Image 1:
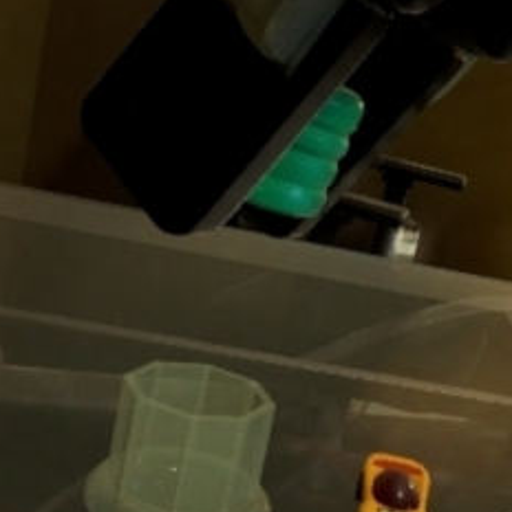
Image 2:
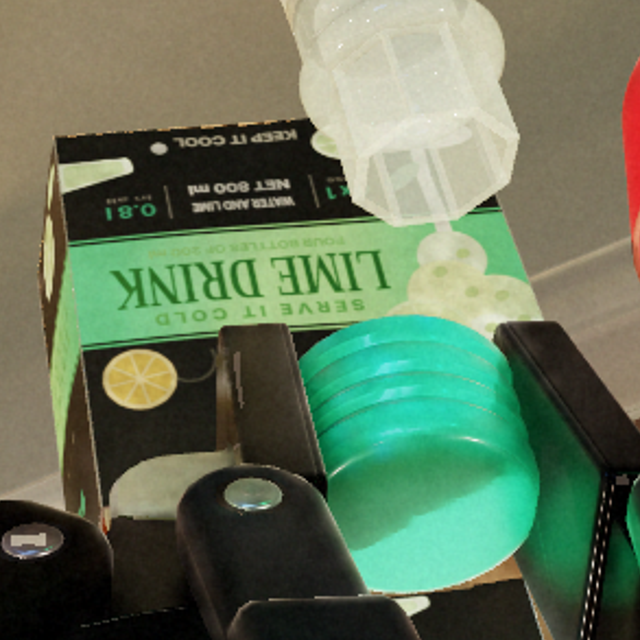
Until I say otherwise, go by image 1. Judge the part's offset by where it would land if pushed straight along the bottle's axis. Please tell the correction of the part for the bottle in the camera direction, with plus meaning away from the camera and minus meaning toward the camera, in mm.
-12.1 mm
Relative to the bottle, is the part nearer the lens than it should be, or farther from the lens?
Farther
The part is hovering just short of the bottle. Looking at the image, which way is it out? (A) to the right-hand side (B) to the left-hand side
B
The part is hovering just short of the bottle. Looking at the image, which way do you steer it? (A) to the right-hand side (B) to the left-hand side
A
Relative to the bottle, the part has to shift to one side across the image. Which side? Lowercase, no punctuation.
right
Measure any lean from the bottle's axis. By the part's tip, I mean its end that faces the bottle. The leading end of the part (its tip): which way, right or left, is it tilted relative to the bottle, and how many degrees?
Left, 12°
